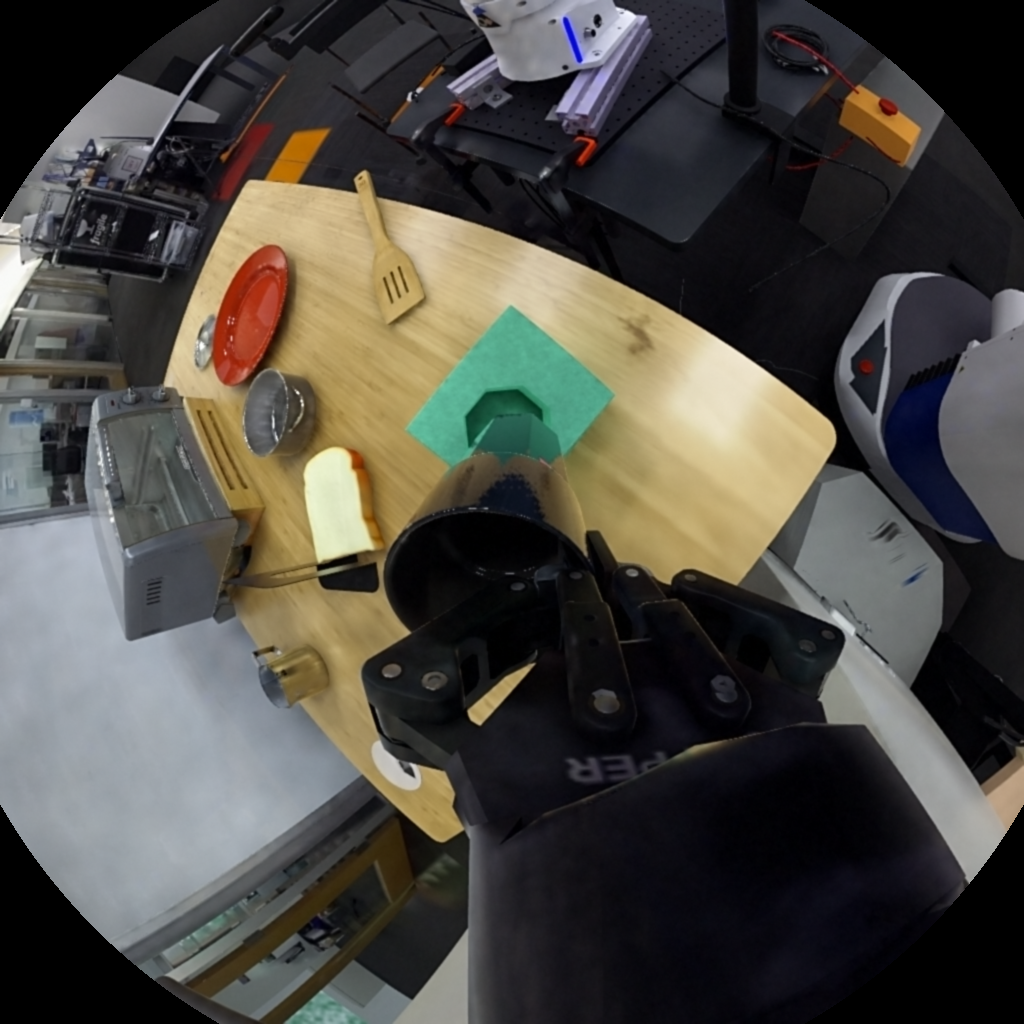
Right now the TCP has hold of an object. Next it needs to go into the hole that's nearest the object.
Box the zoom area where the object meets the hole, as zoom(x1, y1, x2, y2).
zoom(420, 300, 750, 630)
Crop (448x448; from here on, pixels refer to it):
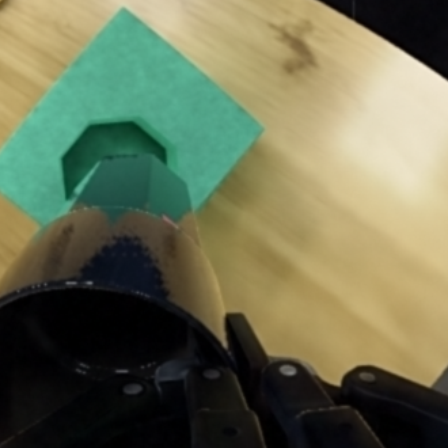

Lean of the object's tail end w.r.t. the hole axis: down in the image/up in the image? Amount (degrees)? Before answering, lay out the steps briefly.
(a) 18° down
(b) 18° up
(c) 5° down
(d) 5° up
Leading end at (132, 206)
50 mm back along its center line: (122, 259)
If it were straight, that would be at (144, 218)
The difference has a component of 42.1 px down in the image
At about 2.66 px/mm, that's 42.1 / 2.66 = 15.8 mm
Its tail end leans asin(15.8 / 50) = 18° that way, so its leading end points up in the image
So: a

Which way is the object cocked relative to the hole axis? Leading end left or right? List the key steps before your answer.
Leading end at (132, 206)
50 mm back along its center line: (122, 259)
If it were straight, that would be at (144, 218)
The difference has a component of 21.3 px left
At about 2.68 px/mm, that's 21.3 / 2.68 = 7.9 mm
Its tail end leans asin(7.9 / 50) = 9° that way, so its leading end points right
So: Right

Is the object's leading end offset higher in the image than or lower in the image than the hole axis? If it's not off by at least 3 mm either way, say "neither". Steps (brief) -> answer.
Leading end at (132, 206), hole at (119, 176)
Gap along the axis ≈ 27.4 mm
Pushed straight in, it lands at (127, 202)
Its miss has a component of 26.1 px down in the image
Scale that way ≈ 1.97 px/mm
Offset = 26.1 / 1.97 = 13.2 mm
So: Lower
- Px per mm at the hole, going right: 2.0
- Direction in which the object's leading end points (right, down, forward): [0.09, -0.52, 0.85]
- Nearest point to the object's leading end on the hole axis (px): (123, 178)
